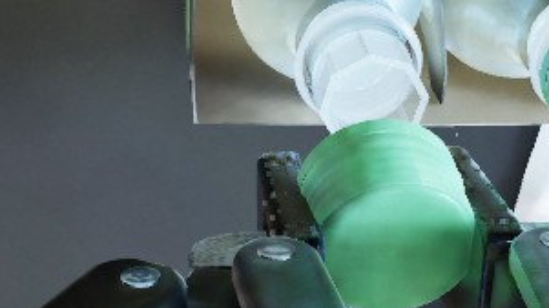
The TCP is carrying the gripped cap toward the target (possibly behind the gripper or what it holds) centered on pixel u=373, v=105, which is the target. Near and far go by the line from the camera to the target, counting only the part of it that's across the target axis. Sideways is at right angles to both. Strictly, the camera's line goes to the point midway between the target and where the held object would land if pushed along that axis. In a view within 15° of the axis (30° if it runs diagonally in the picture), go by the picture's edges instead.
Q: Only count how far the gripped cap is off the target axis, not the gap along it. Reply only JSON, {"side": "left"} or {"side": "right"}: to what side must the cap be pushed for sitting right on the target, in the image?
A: {"side": "right"}
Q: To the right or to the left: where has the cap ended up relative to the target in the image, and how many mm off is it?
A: To the left, 5 mm
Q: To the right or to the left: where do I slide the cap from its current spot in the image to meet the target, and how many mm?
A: To the right, 5 mm
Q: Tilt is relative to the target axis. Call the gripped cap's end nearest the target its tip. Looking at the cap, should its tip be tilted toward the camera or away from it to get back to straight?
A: away
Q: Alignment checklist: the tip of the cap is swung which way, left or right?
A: right
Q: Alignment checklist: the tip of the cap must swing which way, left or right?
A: left
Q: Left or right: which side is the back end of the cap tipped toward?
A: Left
